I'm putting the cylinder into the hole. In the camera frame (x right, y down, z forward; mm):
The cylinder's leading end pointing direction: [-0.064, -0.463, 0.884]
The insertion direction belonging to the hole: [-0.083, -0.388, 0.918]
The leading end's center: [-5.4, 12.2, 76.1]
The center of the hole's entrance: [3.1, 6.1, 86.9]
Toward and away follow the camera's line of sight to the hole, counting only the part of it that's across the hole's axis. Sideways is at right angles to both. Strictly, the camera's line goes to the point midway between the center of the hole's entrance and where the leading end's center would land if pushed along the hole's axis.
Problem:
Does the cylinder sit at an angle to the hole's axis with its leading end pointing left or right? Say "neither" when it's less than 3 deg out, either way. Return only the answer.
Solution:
neither

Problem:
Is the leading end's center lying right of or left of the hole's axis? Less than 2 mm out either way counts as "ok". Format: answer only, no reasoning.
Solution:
left

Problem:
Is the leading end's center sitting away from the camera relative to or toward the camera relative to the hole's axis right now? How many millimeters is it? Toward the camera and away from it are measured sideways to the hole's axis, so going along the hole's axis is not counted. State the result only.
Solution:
away, 0.3 mm

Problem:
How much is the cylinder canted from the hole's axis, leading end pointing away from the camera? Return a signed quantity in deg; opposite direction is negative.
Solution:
-4.6
